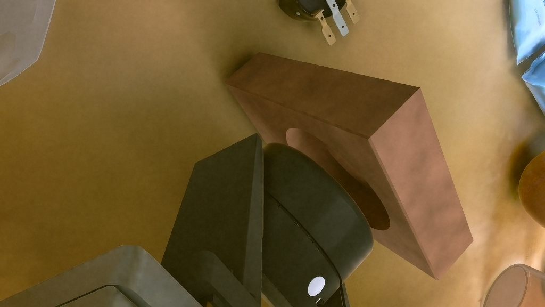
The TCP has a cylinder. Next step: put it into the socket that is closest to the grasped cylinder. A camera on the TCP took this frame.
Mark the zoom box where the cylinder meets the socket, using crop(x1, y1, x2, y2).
crop(210, 57, 460, 307)
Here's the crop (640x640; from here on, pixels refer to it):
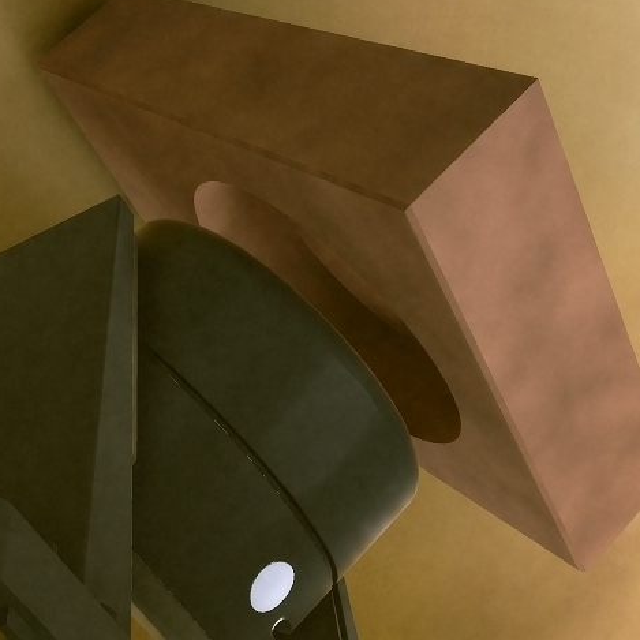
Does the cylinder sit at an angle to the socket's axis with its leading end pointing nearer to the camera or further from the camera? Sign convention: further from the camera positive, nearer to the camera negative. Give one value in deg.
+3
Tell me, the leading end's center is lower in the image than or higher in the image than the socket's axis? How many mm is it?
0 mm
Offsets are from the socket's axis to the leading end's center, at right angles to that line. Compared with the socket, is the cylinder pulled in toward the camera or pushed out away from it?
Pulled in
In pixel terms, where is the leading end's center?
(281, 350)
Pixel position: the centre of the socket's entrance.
(318, 315)
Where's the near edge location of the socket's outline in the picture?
(359, 274)
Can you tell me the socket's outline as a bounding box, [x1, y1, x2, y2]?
[194, 181, 459, 443]
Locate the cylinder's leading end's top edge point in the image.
(155, 224)
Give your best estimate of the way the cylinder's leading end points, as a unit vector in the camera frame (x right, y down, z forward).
[0.71, -0.65, 0.26]
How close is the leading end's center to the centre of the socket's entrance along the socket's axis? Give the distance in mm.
11 mm
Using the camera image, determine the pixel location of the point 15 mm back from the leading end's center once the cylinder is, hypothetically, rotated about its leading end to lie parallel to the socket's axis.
(209, 421)
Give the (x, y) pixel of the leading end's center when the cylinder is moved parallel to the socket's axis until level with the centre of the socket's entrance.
(330, 301)
